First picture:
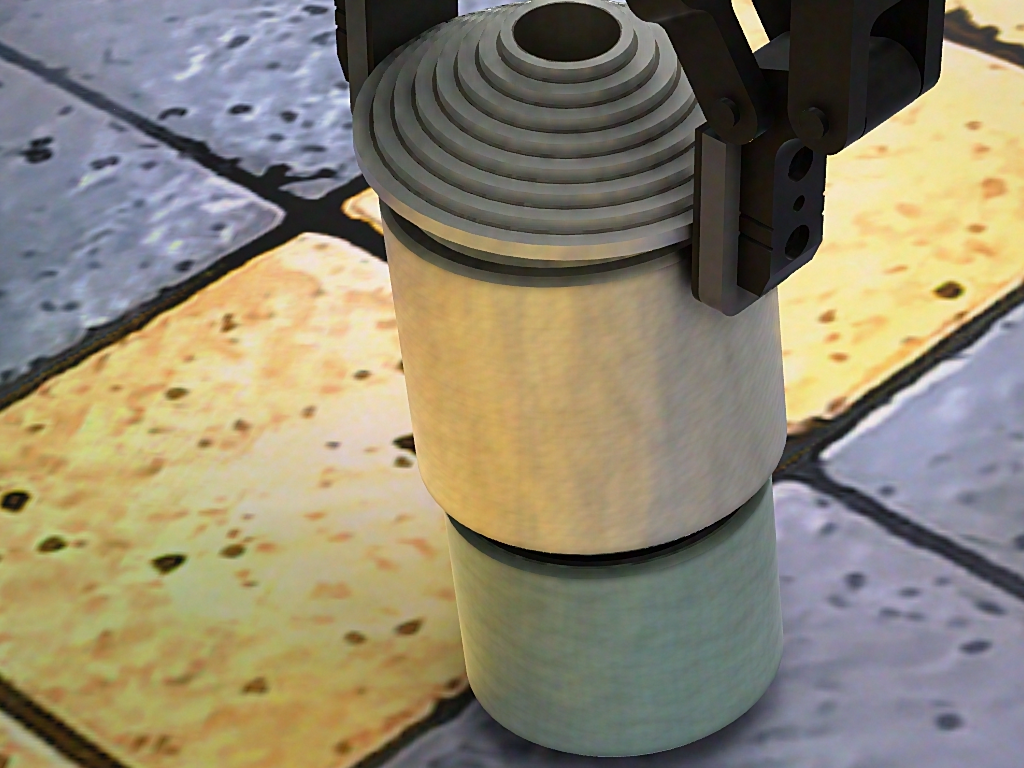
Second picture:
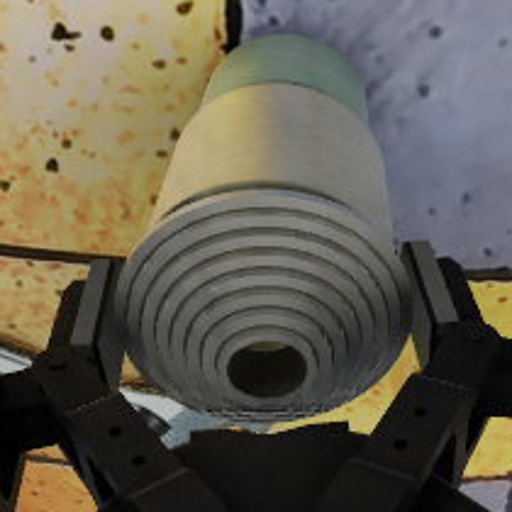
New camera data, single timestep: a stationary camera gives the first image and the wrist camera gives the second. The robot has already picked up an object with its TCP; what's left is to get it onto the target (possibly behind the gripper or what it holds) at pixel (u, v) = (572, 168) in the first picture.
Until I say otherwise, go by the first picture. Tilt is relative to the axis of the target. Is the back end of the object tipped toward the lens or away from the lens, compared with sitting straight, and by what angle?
Toward the lens, 3°

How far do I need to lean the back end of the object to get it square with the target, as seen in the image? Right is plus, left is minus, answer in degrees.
-5°

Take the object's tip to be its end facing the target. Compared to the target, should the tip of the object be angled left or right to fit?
Right.
